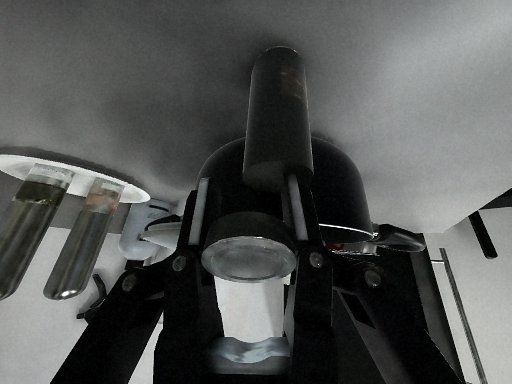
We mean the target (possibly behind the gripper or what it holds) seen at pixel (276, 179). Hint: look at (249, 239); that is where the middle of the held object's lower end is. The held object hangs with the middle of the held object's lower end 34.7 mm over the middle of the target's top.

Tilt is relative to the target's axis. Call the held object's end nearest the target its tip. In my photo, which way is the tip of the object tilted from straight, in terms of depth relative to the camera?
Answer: Away from the camera
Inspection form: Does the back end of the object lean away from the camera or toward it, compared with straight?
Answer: The back end leans 28° toward the camera.
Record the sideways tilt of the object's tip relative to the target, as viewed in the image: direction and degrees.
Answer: Left, 3°
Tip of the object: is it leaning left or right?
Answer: Left.
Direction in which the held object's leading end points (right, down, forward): [0.02, -0.66, 0.75]
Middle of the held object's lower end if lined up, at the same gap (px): (275, 241)
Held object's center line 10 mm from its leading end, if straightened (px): (248, 261)
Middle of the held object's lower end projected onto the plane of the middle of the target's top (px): (254, 176)
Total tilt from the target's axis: 28°
